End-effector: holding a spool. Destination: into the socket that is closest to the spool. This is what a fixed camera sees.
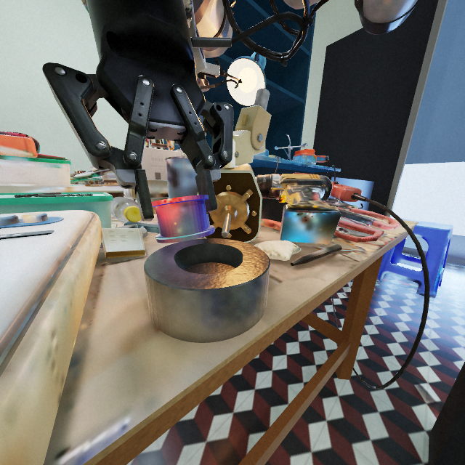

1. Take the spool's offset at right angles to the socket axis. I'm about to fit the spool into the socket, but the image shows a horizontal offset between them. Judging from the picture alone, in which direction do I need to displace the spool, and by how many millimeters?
Right, 19 mm.
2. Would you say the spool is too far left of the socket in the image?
Yes
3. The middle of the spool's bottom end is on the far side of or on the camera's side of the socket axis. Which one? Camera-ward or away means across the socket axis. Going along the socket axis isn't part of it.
Far side
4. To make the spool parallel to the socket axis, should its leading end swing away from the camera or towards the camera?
Away
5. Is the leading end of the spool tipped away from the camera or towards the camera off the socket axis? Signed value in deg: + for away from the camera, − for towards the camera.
-8
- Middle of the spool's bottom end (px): [186, 235]
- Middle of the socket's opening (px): [209, 255]
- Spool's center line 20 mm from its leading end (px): [182, 214]
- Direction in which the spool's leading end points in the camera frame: [0.15, 0.98, 0.15]
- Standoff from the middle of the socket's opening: 8 mm
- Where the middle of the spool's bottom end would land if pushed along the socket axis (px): [187, 244]
